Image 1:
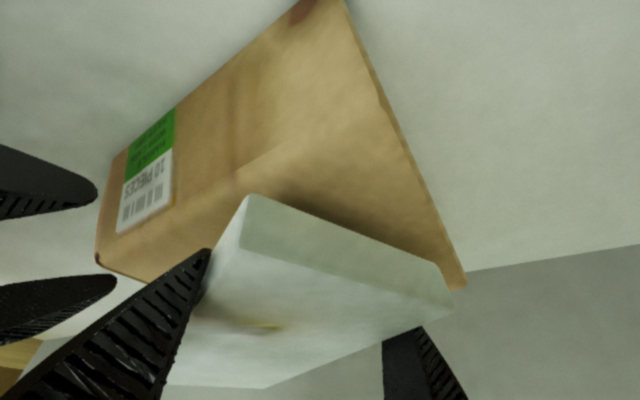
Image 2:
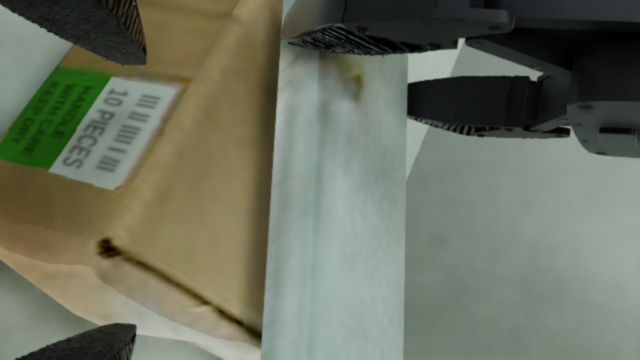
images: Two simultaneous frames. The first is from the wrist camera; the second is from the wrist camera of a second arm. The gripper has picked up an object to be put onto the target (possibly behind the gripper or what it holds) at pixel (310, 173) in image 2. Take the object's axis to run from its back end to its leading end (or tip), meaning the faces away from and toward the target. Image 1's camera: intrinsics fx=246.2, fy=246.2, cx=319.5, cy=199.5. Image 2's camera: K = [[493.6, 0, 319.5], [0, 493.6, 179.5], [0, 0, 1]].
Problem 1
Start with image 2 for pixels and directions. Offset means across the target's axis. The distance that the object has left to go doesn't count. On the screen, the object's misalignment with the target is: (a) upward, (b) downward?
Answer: (b) downward
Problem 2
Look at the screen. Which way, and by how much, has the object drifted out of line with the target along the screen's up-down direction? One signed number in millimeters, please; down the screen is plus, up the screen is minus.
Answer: +4.8 mm
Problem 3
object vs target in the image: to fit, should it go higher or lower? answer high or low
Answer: high
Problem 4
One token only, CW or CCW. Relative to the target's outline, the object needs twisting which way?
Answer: CW
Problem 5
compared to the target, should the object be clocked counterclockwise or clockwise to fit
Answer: clockwise
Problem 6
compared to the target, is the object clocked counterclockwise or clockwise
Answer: counterclockwise
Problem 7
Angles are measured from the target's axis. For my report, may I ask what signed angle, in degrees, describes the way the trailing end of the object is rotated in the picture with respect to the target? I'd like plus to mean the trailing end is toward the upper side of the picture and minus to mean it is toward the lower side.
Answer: +2.4°
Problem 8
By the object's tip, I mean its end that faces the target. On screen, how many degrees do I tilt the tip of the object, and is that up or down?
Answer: 2.4°, up
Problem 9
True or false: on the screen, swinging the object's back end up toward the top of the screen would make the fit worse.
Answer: True
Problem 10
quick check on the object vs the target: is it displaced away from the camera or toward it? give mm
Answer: toward the camera, 16.8 mm
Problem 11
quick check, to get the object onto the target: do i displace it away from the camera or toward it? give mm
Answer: away from the camera, 16.8 mm
